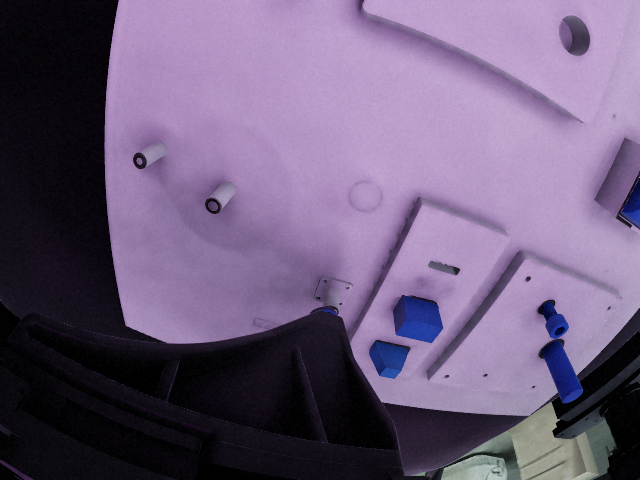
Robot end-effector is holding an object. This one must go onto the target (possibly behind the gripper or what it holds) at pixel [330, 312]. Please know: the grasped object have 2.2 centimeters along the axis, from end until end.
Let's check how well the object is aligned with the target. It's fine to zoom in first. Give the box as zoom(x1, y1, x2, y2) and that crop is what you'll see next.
zoom(280, 250, 380, 350)
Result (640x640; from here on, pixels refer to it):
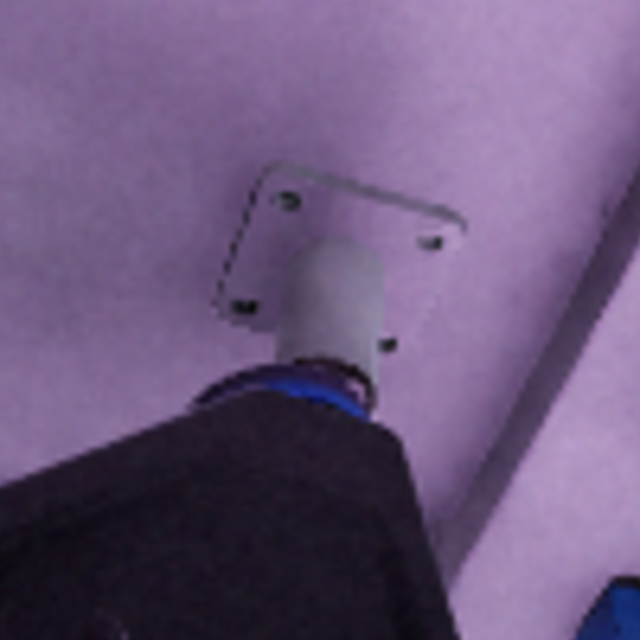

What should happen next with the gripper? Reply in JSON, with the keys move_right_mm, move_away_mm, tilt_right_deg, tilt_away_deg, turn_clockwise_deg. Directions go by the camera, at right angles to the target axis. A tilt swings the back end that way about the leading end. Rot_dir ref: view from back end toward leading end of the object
{"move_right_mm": 3.4, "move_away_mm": 2.9, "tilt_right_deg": -10, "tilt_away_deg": 1, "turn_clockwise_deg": 0}
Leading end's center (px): (274, 428)
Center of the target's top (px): (322, 399)
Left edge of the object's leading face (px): (177, 429)
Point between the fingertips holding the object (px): (266, 485)
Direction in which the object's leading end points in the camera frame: [-0.08, -0.52, 0.85]
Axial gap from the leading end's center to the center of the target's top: 0.0067 m
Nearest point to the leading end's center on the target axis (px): (315, 460)
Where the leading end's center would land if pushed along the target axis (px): (282, 367)
